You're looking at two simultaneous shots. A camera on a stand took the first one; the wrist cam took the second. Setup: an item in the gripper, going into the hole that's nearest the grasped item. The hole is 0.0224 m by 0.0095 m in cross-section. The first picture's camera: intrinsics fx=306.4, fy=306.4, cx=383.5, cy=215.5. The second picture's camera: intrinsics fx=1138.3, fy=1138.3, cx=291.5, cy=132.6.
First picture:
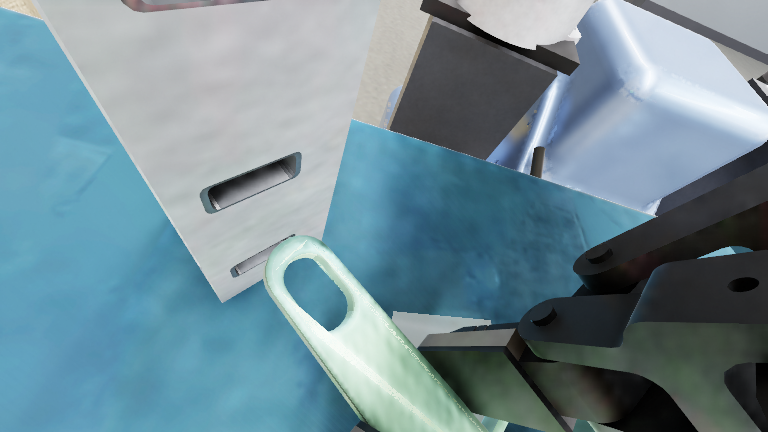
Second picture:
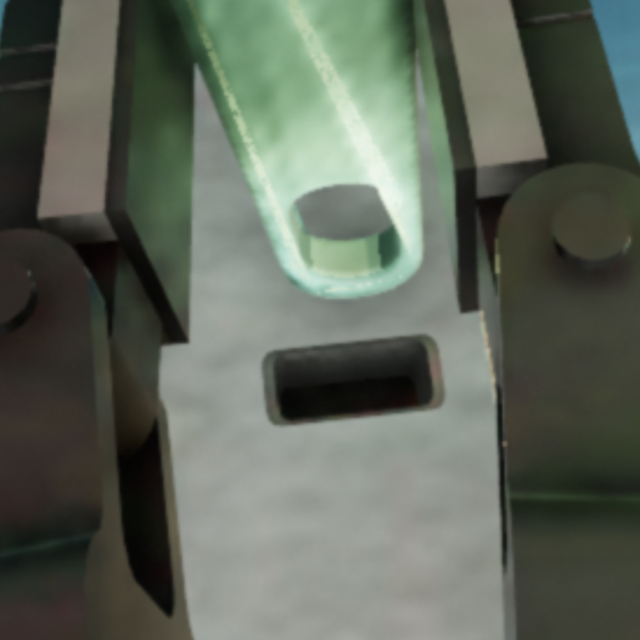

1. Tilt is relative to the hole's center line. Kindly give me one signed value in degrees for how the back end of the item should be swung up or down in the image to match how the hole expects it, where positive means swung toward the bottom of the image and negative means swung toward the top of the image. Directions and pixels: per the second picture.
+13°
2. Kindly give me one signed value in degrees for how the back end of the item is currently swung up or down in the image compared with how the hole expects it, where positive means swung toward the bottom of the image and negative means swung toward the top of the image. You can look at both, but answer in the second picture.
-13°
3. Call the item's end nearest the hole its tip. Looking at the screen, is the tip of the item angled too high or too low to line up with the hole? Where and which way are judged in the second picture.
Too low
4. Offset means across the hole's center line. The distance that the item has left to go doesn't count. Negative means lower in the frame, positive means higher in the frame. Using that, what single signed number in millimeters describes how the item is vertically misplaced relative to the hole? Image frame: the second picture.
+10.8 mm
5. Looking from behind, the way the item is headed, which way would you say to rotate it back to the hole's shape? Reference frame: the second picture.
Counterclockwise.
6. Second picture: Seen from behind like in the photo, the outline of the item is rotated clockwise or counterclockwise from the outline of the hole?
clockwise
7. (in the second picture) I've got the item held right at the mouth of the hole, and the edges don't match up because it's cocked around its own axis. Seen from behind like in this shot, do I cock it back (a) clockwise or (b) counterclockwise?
b
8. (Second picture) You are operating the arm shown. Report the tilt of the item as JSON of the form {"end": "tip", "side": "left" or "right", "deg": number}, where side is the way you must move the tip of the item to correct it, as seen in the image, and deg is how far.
{"end": "tip", "side": "left", "deg": 6}
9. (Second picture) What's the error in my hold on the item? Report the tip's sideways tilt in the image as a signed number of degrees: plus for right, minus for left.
6°
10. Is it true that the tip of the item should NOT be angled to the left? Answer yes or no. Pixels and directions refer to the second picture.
no
